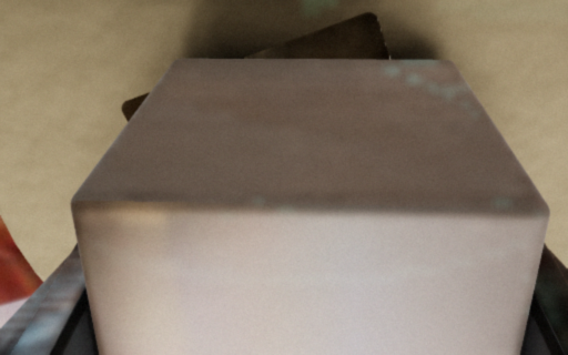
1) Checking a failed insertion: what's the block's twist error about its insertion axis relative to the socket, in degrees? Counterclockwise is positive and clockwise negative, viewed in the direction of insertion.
-21°
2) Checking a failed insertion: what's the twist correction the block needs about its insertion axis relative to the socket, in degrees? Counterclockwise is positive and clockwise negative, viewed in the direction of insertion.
21°
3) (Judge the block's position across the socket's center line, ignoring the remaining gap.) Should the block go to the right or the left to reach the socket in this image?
The left
